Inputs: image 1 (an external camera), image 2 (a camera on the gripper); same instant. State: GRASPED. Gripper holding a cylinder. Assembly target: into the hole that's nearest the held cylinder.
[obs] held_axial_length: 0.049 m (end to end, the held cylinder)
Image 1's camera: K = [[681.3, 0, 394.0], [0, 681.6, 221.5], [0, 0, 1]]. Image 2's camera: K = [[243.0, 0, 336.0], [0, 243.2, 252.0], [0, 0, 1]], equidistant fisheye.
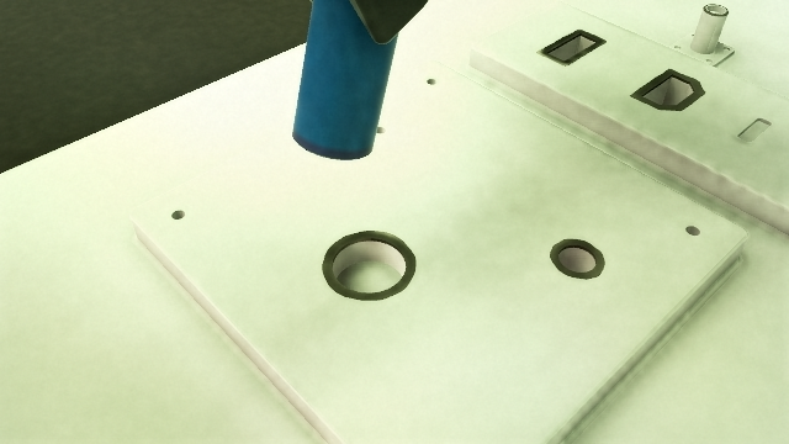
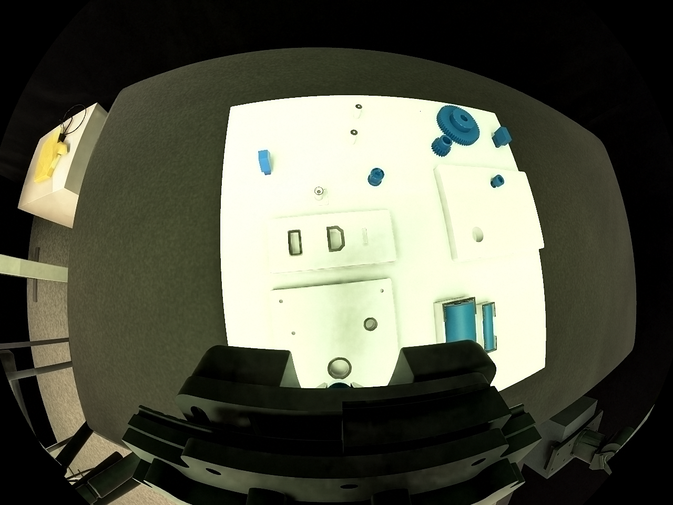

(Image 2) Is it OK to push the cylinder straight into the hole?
No. Tilt the cylinder's back end 18° away from the camera, pivoting on its leading end. Move the cylinder 5.1 mm right and 4.3 mm towards the camera. Then push it straight in.
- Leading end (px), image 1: (332,142)
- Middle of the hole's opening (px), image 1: (369,264)
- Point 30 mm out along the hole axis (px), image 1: (366,164)
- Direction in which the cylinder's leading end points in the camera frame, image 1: [-0.22, 0.84, 0.49]
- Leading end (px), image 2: (338,388)
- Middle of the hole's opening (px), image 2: (339,368)
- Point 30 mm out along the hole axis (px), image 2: (342,380)
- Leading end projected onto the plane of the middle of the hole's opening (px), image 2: (335,374)
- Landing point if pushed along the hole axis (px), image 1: (340,264)
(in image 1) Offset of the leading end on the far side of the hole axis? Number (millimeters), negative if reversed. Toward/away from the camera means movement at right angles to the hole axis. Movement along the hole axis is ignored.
0.5
